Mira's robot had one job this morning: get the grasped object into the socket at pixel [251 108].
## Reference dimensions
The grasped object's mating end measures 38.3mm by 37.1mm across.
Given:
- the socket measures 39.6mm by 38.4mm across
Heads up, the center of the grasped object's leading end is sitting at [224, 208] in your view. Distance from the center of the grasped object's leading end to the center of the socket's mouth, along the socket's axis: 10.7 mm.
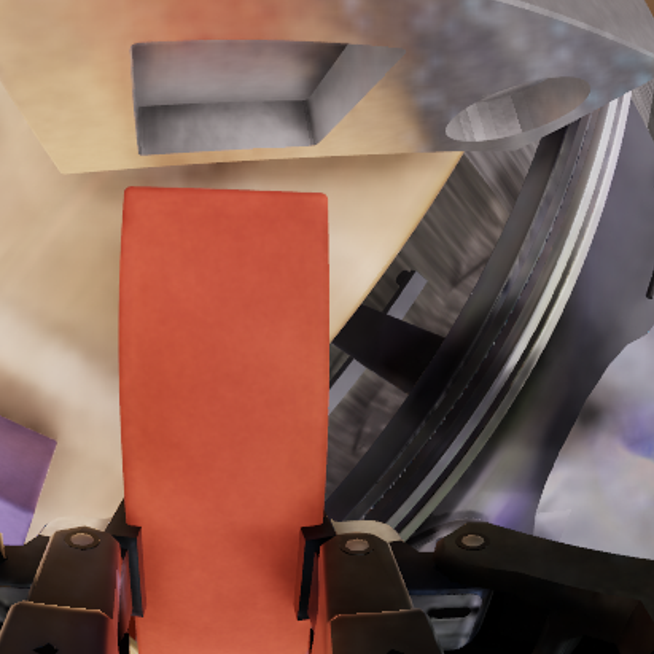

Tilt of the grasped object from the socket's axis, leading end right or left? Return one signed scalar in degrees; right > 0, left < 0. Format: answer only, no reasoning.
8
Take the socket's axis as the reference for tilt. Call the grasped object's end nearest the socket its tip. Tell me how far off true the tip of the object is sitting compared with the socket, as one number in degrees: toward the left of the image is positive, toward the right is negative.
-8°
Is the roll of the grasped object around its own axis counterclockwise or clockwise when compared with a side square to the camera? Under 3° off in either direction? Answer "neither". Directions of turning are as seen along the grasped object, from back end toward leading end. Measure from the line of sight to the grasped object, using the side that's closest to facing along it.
neither
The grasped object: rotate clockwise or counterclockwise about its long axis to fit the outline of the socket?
Clockwise
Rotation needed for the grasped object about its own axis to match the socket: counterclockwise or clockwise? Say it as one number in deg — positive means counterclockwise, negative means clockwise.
-8
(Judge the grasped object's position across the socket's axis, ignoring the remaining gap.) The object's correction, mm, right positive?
7.4 mm
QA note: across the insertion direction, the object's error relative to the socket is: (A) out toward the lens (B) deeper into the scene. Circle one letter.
B
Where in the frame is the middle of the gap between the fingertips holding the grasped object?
[220, 501]
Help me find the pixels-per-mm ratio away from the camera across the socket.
2.5
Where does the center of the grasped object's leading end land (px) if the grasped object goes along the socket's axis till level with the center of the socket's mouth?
[219, 162]
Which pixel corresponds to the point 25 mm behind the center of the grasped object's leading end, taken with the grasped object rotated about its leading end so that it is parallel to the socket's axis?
[238, 323]
